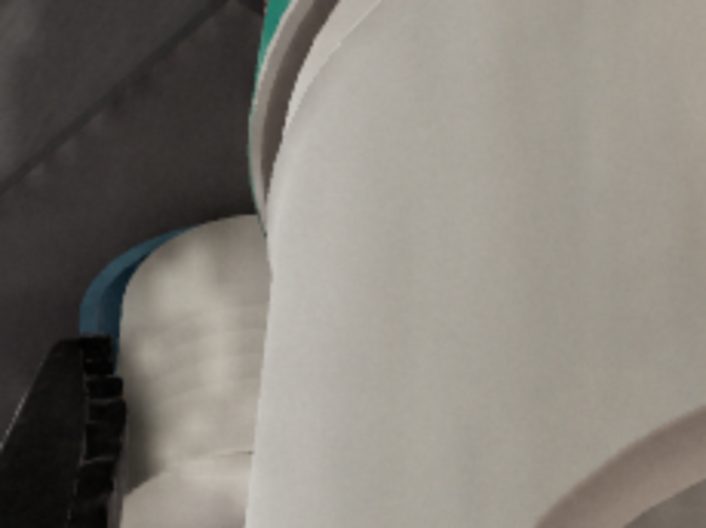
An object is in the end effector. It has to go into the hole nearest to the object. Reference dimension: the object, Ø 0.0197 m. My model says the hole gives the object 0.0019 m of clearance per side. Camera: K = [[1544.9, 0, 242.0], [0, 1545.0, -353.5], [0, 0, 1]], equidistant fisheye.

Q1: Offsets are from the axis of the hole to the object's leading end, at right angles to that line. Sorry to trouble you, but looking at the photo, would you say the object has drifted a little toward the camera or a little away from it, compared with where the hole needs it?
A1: toward
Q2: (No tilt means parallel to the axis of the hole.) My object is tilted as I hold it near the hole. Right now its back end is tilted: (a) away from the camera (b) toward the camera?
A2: b
